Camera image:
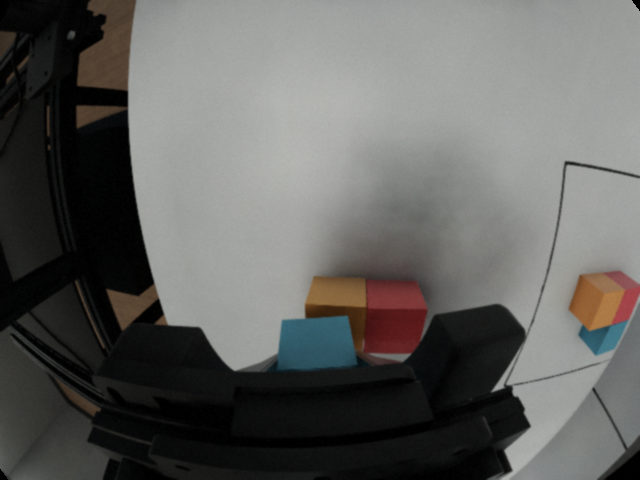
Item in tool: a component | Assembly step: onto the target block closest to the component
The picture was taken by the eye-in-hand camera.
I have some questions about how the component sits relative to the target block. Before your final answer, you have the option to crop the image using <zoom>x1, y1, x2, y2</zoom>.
<zoom>240, 250, 420, 430</zoom>
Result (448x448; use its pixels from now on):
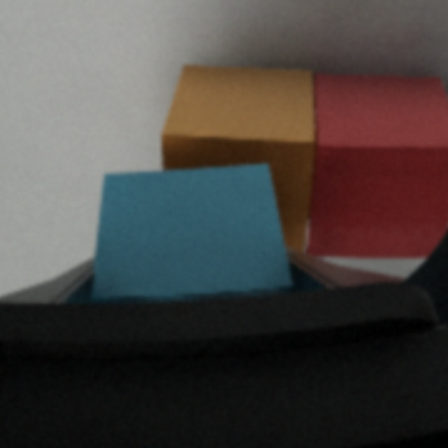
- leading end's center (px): (190, 227)
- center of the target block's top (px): (236, 198)
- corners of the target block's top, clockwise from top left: (160, 132), (316, 141), (304, 255), (165, 246)
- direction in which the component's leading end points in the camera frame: [-0.04, -0.39, 0.92]
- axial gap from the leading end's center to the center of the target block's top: 13.1 mm

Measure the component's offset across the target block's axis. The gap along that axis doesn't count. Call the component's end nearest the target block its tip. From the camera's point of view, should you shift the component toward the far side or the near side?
The near side

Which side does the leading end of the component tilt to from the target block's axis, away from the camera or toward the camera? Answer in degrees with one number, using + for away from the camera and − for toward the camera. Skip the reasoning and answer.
-2

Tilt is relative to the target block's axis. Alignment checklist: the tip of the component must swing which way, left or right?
right

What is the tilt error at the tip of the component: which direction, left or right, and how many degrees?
Left, 10°

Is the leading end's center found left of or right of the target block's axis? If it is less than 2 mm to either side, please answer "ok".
left

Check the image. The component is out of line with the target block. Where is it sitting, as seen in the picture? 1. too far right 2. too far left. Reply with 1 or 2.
2

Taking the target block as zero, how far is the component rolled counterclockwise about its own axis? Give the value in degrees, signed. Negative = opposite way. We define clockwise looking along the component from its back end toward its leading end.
2
